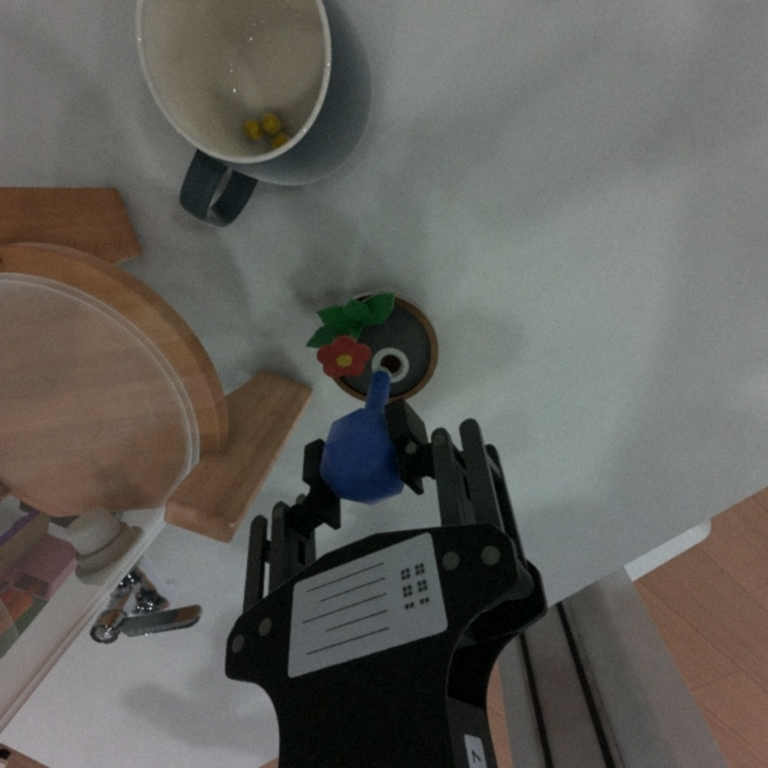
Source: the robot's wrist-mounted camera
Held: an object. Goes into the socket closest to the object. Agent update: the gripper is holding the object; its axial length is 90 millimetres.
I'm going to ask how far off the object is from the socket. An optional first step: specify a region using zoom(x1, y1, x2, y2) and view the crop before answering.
zoom(310, 320, 410, 420)
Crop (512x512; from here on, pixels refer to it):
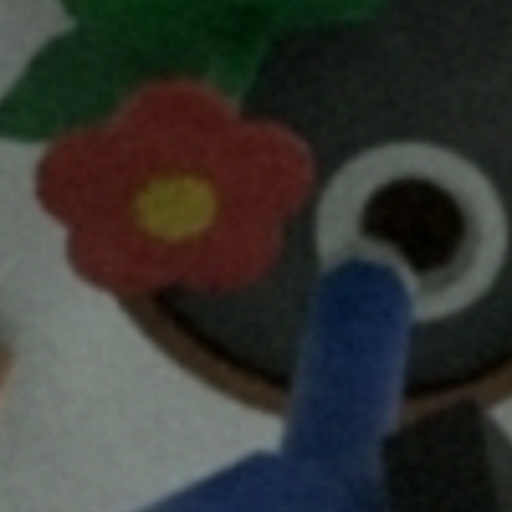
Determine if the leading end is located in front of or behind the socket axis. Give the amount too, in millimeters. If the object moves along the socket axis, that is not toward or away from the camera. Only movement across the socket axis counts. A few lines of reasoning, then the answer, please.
Leading end at [367, 274], socket at [410, 233]
Gap along the axis ≈ 22.4 mm
Pushed straight in, it lands at [386, 199]
Its miss has a component of 27.8 px toward the viewer
Scale that way ≈ 8.08 px/mm
Offset = 27.8 / 8.08 = 3.4 mm
Final answer: 3.4 mm in front
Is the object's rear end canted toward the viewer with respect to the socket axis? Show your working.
If it were straight, the object would be seen about 24° from end-on
It's seen about 26° from end-on
Its rear end leans 26 - 24 = 2° away from the viewer, so its leading end points toward the viewer
Final answer: no
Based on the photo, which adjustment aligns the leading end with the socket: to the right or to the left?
right
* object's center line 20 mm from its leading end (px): [351, 363]
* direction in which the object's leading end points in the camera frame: [0.08, -0.45, 0.89]
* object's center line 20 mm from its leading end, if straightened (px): [347, 354]
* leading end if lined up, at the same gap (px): [393, 311]
